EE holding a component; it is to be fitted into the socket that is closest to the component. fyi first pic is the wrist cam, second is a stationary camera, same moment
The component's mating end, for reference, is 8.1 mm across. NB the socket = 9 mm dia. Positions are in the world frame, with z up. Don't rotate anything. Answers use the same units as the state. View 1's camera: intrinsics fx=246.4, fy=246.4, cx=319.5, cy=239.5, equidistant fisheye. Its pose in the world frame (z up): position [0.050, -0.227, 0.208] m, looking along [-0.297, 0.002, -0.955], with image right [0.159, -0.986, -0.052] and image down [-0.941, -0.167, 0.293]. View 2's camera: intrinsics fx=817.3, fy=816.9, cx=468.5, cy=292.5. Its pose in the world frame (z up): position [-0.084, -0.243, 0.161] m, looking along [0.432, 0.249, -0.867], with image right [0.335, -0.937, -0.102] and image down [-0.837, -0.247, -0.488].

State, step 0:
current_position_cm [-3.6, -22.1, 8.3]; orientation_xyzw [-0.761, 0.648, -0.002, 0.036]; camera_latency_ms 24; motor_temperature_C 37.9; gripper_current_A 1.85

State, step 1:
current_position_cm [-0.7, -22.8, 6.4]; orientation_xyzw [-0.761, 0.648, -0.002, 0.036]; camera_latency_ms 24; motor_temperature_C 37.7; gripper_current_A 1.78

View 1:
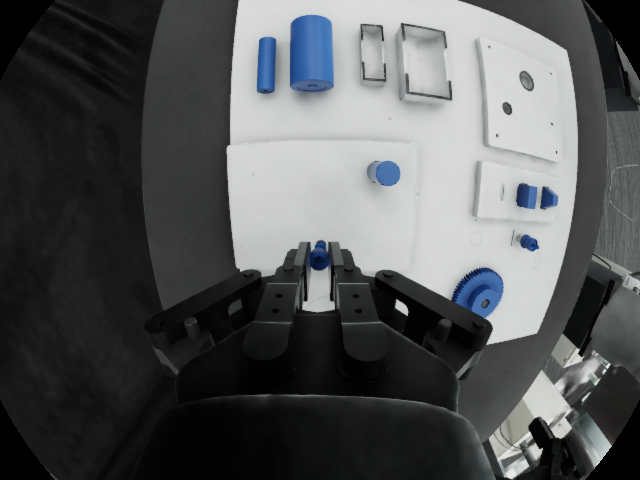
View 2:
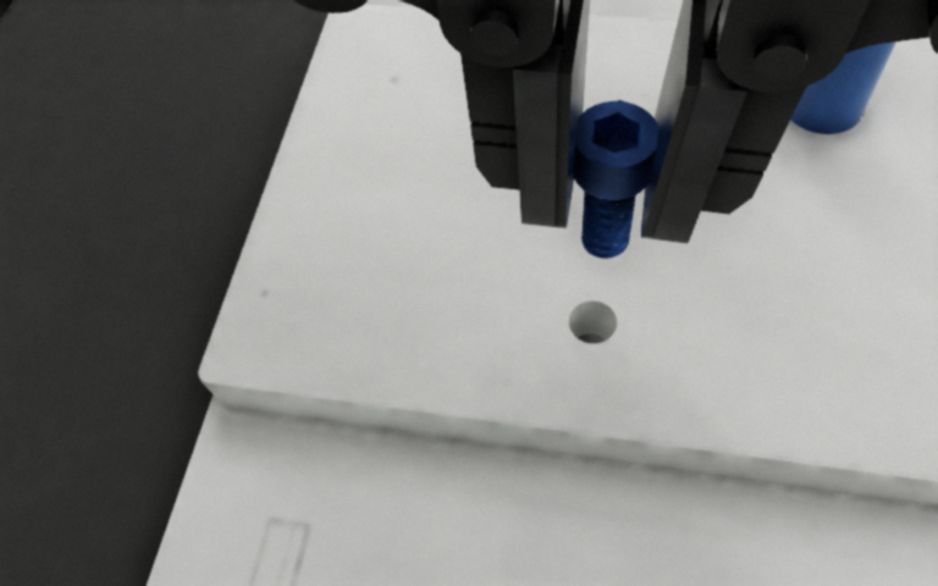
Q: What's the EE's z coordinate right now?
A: 6.4
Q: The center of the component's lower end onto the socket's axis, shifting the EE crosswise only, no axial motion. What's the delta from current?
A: [-0.6, 0.0, 0.0]
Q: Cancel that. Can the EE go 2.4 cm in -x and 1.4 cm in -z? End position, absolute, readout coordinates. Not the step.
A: [-3.1, -22.8, 5.0]
